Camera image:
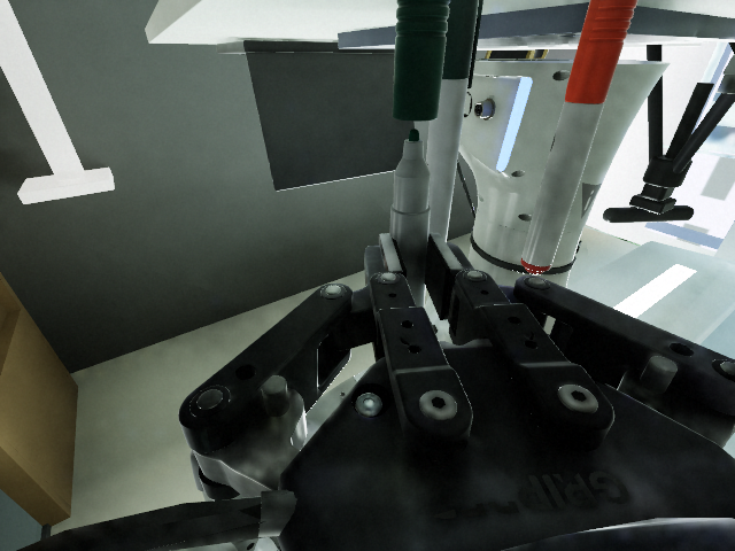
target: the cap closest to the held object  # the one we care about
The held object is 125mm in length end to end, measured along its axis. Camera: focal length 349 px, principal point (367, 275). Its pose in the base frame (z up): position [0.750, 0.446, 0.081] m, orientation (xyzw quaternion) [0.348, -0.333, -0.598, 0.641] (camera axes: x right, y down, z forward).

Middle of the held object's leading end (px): (414, 129)
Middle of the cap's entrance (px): (414, 117)
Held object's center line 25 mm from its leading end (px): (411, 195)
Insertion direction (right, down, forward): [-0.01, -0.84, -0.54]
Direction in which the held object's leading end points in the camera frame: [-0.02, -0.84, -0.53]
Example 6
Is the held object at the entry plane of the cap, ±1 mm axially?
No
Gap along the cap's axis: 0.0042 m
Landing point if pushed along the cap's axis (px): (415, 116)
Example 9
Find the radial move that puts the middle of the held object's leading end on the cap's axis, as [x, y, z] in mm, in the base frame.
[2.2, 0.5, 0.0]
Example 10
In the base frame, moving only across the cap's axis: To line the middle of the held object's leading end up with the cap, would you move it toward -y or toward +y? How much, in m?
0.0005 m +y
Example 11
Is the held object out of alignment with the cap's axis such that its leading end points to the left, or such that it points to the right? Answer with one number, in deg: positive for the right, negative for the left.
-1
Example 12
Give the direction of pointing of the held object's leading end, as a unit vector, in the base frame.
[0.00, 0.01, -1.00]
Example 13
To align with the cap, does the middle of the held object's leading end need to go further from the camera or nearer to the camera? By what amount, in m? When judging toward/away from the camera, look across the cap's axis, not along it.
Hard to tell from this view: probably between 0.0050 m nearer and 0.0070 m further. A closer look or another angle would help.
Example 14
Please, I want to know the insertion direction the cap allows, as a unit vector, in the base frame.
[0.00, 0.00, -1.00]
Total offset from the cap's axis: 0.0023 m
